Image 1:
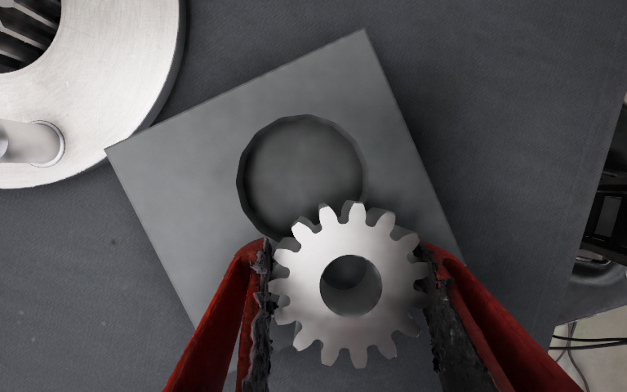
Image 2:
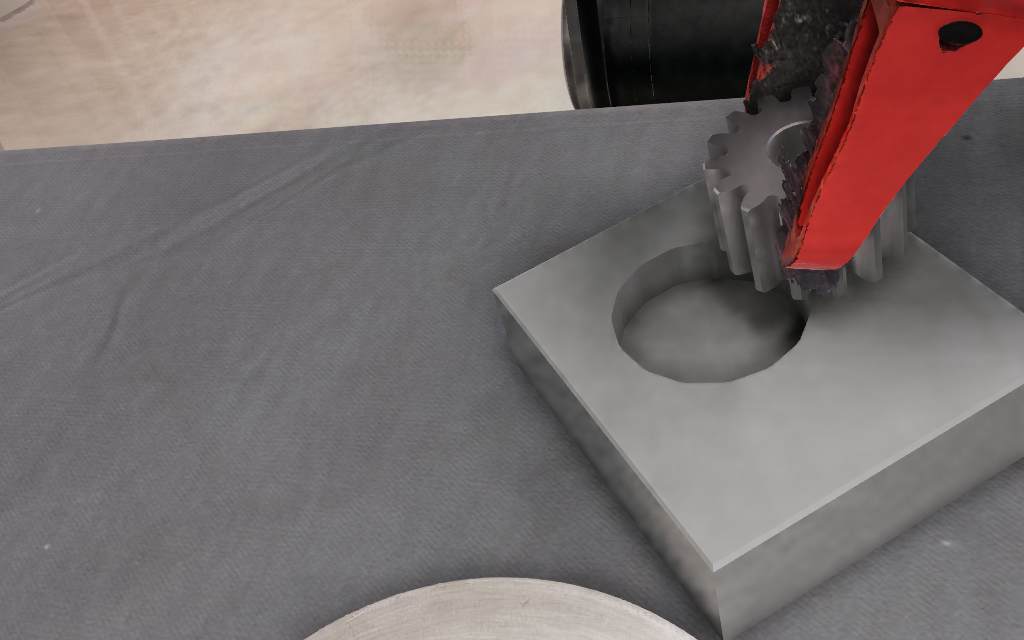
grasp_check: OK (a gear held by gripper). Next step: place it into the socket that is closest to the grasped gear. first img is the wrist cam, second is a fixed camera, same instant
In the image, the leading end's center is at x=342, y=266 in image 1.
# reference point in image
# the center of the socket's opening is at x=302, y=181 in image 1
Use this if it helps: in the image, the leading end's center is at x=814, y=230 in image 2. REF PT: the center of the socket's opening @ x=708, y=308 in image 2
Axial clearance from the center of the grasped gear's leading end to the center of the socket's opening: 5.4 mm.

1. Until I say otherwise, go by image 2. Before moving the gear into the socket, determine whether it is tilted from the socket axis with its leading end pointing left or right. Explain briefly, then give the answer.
Leading end at x=814, y=230
20 mm back along its center line: x=806, y=164
If it were straight, that would be at x=814, y=161
The difference has a component of 7.8 px left
At about 4.9 px/mm, that's 7.8 / 4.9 = 1.6 mm
Its tail end leans asin(1.6 / 20) = 5° that way, so its leading end points right
Final answer: right

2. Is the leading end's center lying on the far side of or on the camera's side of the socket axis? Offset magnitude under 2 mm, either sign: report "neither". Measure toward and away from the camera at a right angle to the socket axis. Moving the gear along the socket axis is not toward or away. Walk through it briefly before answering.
Leading end at x=814, y=230, socket at x=708, y=308
Gap along the axis ≈ 5.4 mm
Pushed straight in, it lands at x=814, y=247
Its miss has a component of 53.4 px away from the camera
Scale that way ≈ 3.11 px/mm
Offset = 53.4 / 3.11 = 17.2 mm
Final answer: far side

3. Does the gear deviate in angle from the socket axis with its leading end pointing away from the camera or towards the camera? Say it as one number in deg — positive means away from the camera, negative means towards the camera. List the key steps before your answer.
Leading end at x=814, y=230
20 mm back along its center line: x=806, y=164
If it were straight, that would be at x=814, y=161
The difference has a component of 2.2 px towards the camera
At about 2.98 px/mm, that's 2.2 / 2.98 = 0.7 mm
Its tail end leans asin(0.7 / 20) = 2° that way, so its leading end points away from the camera
Final answer: 2
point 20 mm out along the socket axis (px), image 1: x=302, y=185
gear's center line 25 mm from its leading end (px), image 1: x=350, y=285
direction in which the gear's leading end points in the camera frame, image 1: [0.00, 0.00, 1.00]
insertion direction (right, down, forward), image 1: [-0.02, -0.09, 1.00]
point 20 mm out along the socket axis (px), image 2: x=701, y=243
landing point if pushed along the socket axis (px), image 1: x=341, y=261

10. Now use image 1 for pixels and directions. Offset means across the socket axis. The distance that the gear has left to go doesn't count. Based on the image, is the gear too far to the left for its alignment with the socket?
No

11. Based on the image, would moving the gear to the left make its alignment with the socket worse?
No

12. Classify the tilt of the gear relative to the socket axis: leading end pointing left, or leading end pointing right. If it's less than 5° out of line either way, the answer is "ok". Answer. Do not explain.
ok
